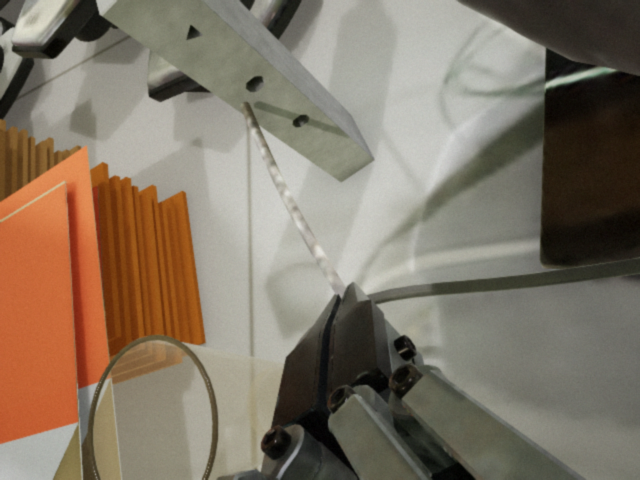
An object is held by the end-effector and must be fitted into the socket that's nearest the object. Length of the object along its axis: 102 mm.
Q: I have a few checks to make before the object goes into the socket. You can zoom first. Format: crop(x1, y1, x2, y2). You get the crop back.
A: crop(170, 60, 290, 180)
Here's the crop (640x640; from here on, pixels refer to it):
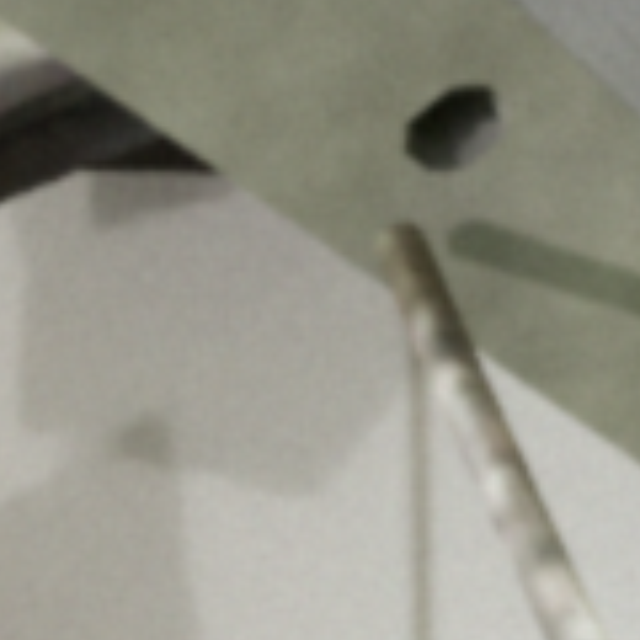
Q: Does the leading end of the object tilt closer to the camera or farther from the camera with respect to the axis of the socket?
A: Farther
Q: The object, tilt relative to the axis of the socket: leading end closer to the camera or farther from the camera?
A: Farther
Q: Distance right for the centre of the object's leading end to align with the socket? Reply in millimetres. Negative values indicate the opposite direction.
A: 7.1
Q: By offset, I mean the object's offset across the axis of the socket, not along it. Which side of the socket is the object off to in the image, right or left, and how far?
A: Left, 7.1 mm
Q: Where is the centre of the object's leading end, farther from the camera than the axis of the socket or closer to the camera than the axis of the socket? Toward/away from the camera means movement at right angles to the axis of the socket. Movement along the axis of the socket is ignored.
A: Farther
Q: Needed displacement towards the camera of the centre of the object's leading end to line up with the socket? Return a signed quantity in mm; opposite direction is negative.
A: 4.7
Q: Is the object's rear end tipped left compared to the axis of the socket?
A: No
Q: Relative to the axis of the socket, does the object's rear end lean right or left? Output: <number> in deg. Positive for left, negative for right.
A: -5
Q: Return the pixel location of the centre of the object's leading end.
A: (397, 240)
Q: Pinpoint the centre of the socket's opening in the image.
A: (457, 129)
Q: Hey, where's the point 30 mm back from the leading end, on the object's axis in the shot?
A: (558, 535)
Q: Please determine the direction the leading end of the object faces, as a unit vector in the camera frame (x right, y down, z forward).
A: [-0.43, -0.79, 0.44]
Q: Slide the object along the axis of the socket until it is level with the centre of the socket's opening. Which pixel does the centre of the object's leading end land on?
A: (385, 210)
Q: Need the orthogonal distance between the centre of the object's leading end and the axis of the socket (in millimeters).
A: 8.5 mm
